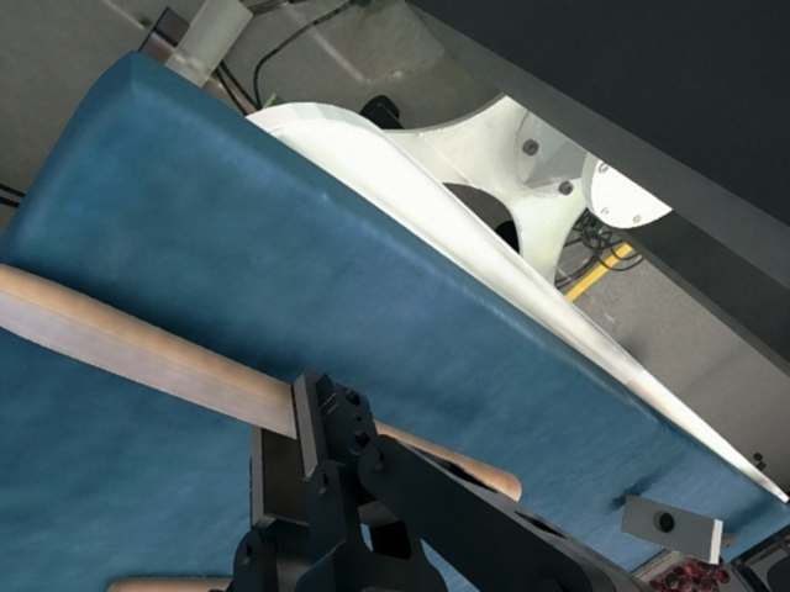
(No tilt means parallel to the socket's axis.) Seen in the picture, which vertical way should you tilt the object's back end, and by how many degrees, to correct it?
Down, 6°
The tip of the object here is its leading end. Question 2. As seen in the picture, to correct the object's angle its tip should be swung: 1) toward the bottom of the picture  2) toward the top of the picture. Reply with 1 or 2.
2
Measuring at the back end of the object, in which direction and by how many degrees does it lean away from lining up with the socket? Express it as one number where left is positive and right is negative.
+5°
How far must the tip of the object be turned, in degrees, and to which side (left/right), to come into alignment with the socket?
5 degrees, left
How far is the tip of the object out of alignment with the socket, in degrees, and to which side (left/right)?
5 degrees, right
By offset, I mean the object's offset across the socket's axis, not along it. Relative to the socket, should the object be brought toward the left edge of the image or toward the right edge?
It should be brought toward the right edge.
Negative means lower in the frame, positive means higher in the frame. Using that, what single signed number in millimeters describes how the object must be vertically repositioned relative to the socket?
+4.4 mm
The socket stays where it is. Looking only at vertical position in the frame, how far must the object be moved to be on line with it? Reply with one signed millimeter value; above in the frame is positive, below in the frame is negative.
+4.4 mm
